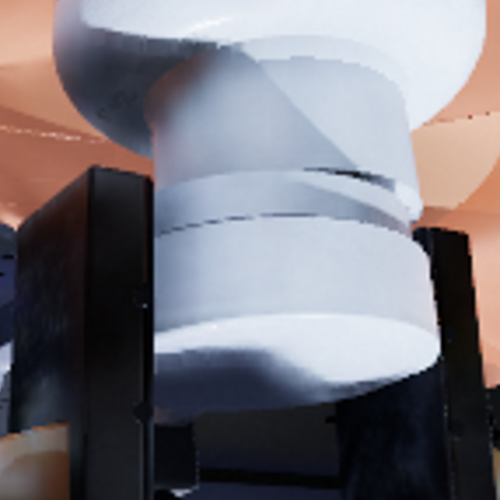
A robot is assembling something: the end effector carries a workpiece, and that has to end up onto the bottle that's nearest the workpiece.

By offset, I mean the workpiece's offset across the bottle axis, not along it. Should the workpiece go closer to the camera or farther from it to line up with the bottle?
Farther
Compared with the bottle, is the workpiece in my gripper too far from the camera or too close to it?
It's too close to the camera.
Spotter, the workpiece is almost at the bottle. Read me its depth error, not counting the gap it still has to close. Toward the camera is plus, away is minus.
+1.9 mm
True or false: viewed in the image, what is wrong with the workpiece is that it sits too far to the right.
False
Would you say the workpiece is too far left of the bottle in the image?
Yes
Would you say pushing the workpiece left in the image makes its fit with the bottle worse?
Yes
